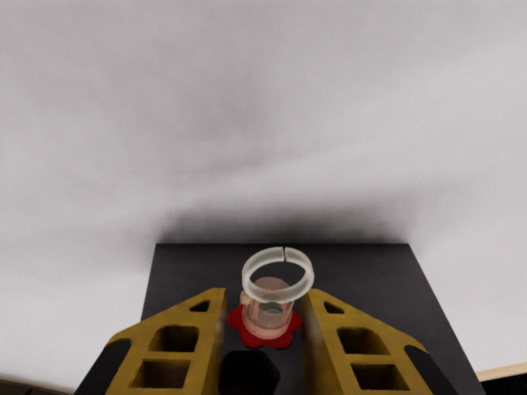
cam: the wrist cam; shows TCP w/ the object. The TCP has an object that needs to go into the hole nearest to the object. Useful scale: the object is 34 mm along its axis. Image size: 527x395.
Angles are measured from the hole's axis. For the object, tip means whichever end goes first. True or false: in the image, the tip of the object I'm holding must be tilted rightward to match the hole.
True
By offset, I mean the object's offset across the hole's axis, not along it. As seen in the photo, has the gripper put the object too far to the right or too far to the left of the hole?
It has put it too far to the right.
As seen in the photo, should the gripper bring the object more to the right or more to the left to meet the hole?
It should bring it more to the left.
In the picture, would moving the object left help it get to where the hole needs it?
Yes
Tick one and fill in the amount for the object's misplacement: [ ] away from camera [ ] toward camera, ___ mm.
Away from camera, 6.7 mm
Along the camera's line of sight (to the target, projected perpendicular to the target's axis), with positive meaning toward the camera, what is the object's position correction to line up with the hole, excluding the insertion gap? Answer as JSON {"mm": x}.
{"mm": 6.7}
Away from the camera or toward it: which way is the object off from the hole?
away
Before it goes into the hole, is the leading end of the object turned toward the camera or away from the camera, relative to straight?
toward
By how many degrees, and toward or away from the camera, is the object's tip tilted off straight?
5.3 degrees, toward the camera.
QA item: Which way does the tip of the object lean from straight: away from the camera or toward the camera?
The tip leans 5.3° toward the camera.
